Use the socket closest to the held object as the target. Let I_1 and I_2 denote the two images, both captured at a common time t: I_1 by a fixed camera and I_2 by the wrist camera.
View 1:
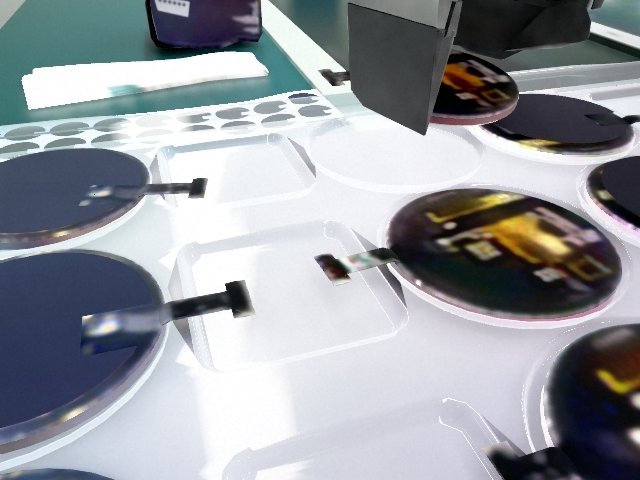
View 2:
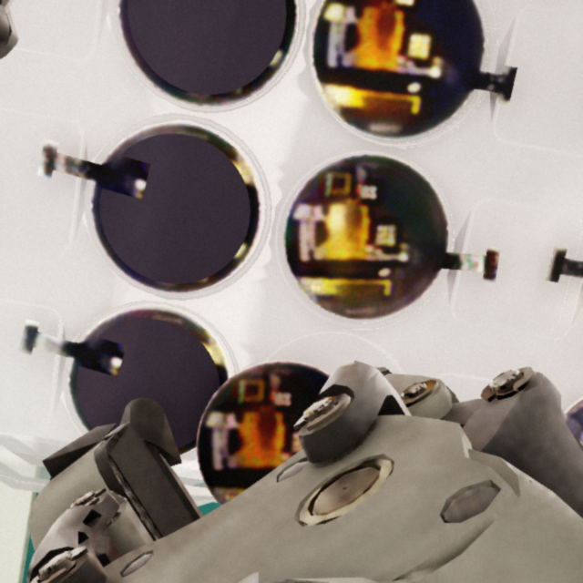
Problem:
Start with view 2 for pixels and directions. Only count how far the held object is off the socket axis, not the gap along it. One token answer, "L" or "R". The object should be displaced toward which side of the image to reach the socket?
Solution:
R
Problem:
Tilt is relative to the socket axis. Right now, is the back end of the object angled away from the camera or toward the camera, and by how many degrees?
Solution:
Toward the camera, 9 degrees
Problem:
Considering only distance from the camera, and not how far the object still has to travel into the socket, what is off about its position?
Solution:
It is too far from the camera
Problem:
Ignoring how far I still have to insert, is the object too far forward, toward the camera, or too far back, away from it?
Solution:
It's too far back.
